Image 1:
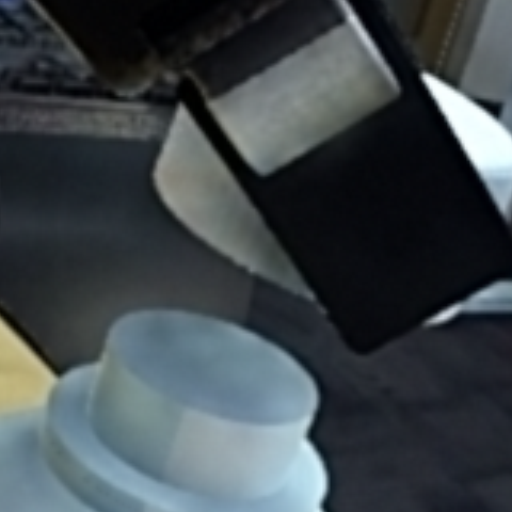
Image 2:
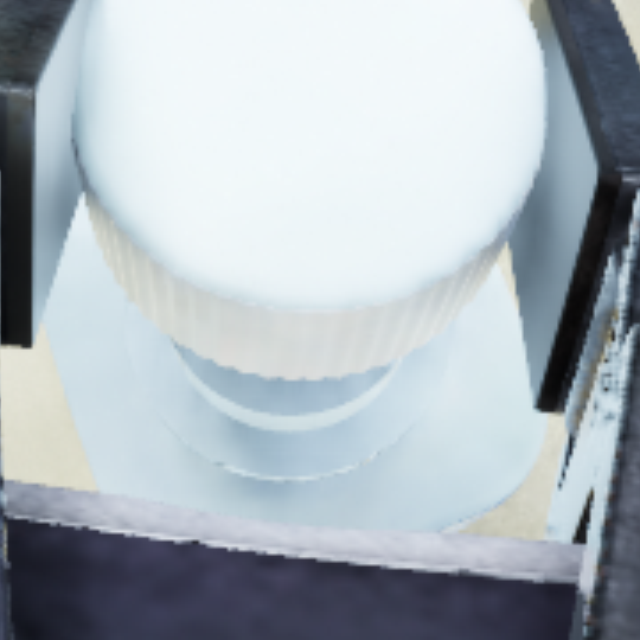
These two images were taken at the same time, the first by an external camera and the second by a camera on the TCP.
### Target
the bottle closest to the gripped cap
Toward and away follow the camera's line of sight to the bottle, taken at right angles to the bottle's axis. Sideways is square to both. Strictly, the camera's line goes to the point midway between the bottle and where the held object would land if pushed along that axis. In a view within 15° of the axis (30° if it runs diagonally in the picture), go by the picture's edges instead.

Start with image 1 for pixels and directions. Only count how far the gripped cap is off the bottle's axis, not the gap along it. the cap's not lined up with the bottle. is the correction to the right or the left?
to the left

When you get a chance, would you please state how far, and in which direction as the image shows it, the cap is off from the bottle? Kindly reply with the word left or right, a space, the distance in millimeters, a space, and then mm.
right 5.7 mm

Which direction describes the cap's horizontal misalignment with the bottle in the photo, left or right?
Right

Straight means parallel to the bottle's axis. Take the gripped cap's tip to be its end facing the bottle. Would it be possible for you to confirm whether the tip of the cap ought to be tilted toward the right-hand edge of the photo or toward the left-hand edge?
It ought to be tilted toward the right-hand edge.

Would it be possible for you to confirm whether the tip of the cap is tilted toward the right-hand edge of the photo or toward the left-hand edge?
It is tilted toward the left-hand edge.

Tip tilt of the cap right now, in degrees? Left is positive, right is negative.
+4°
